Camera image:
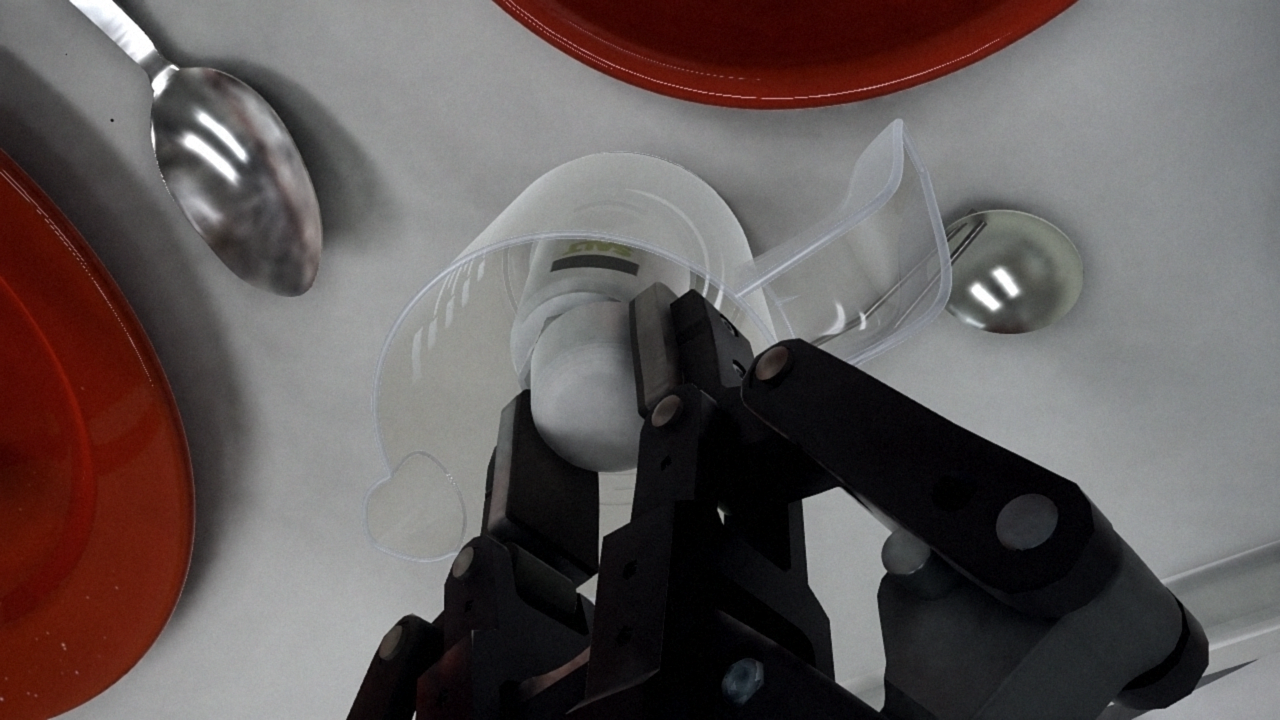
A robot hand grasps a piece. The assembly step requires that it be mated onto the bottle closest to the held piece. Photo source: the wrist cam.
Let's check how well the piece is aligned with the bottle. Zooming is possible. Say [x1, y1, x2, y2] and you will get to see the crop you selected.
[450, 170, 790, 510]
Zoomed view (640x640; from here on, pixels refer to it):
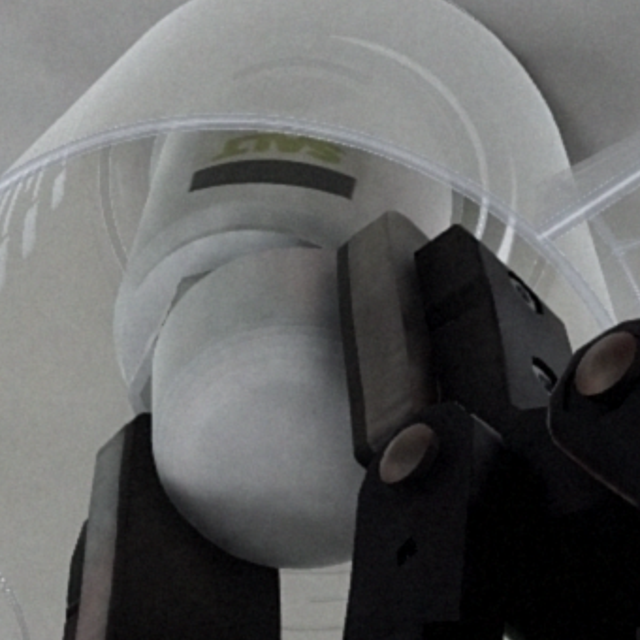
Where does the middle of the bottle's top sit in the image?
(244, 407)
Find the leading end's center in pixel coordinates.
(304, 384)
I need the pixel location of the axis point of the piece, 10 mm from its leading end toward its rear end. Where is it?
(298, 434)
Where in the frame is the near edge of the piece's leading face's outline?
(339, 251)
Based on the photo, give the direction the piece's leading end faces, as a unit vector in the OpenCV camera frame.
[0.03, -0.50, 0.87]
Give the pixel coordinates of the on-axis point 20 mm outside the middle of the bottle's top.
(218, 503)
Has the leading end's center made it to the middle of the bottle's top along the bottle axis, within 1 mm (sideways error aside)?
No
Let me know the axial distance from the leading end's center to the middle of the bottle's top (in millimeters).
5.1
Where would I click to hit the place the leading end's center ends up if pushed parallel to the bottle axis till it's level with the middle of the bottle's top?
(309, 362)
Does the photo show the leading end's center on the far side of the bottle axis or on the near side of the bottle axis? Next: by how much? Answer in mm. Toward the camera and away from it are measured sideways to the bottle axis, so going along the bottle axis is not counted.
7.4 mm to the near side
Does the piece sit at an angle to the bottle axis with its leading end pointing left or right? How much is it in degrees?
3° left
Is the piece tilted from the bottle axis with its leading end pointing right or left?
Left
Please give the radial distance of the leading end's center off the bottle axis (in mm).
9.3
